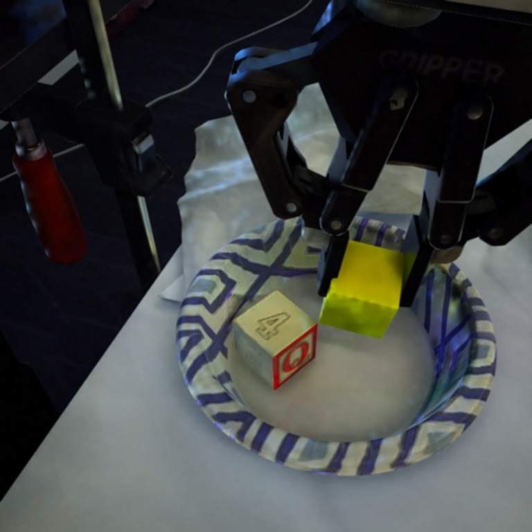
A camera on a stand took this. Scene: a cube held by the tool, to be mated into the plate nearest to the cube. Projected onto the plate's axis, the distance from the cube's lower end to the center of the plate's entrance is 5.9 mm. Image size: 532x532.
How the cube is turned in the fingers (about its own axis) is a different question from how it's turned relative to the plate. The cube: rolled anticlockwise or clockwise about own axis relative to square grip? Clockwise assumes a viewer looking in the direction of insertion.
Clockwise
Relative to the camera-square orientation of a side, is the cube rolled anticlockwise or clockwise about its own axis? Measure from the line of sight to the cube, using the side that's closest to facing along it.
Anticlockwise
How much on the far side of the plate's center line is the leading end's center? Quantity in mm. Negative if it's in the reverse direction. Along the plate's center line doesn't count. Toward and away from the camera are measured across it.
4.7
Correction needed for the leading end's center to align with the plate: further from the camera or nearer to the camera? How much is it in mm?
4.7 mm nearer
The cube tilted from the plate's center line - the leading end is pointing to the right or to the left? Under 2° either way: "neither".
Left
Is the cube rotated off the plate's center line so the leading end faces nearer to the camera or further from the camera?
Further
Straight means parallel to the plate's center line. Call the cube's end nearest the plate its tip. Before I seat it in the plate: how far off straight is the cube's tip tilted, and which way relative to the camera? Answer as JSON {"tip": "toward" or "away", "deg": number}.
{"tip": "away", "deg": 8}
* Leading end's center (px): (354, 305)
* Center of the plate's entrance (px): (333, 317)
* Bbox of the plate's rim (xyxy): [202, 227, 468, 441]
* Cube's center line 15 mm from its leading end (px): (361, 288)
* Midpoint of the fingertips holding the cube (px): (362, 288)
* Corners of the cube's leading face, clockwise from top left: (329, 272), (388, 287), (381, 340), (318, 324)
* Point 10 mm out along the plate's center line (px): (334, 304)
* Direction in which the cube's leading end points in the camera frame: [-0.09, 0.55, 0.83]
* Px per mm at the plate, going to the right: 2.1
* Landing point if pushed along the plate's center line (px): (353, 312)
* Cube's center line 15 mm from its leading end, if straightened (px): (357, 284)
